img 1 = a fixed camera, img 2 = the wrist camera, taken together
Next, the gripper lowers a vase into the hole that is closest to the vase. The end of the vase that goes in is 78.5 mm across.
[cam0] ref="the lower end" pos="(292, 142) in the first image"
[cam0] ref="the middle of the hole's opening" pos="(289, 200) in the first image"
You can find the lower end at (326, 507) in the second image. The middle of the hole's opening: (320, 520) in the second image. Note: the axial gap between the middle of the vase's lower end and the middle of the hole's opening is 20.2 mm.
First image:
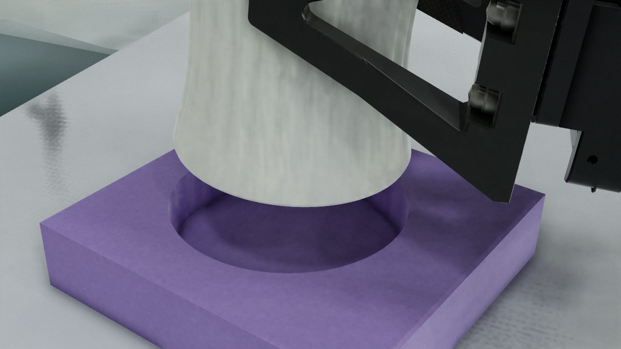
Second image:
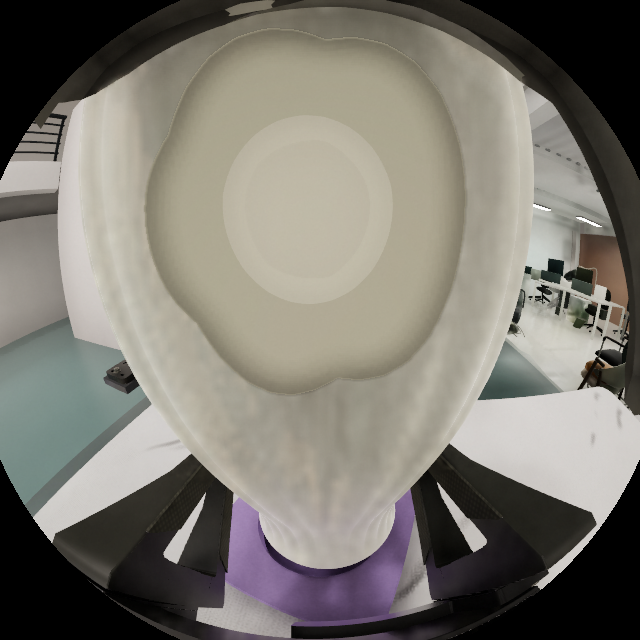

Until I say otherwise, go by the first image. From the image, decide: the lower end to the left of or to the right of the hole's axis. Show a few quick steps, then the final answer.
Lower end at (292, 142), hole at (289, 200)
Gap along the axis ≈ 20.2 mm
Pushed straight in, it lands at (292, 193)
Its miss has a component of 3.2 px to the right
Scale that way ≈ 2.93 px/mm
Offset = 3.2 / 2.93 = 1.1 mm
=> Right
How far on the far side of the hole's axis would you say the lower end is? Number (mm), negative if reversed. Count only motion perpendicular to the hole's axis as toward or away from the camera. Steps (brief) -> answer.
The first image: lower end at (292, 142), hole at (289, 200)
The second image: lower end at (326, 507), hole at (320, 520)
Let g be the gap along the axis, d the offset away from the first image's camera, and s the offset to the right in the first image
s ≈ 1.1 mm
In the first image it looks 19.3 mm out along the axis: 0.84 g + 0.54 d = 19.3
In the second image it looks 4.3 mm across the axis (right is positive): 0.99 d + 0.17 s = 4.3
Solving: g = 20.3 mm, d = 4.2 mm
=> 4.2
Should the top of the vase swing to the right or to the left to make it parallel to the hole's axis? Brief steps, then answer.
Lower end at (292, 142)
20 mm back along its center line: (296, 88)
If it were straight, that would be at (292, 87)
The difference has a component of 4.0 px to the right
At about 3.13 px/mm, that's 4.0 / 3.13 = 1.3 mm
Its top leans asin(1.3 / 20) = 4° that way, so its lower end points to the left
=> Left
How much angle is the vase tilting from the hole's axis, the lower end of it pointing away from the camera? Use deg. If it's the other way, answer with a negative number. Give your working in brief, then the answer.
If it were straight, the vase would be seen about 61° from end-on
It's seen about 60° from end-on
Its top leans 61 - 60 = 1° nearer to the camera, so its lower end points further from the camera
=> 1
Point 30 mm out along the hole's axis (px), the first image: (289, 121)
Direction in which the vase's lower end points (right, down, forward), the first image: [-0.08, 0.84, 0.53]
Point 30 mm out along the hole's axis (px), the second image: (318, 500)
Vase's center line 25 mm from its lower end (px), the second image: (325, 490)
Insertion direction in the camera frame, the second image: [0.04, 0.94, 0.33]
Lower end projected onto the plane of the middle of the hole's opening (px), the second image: (327, 520)
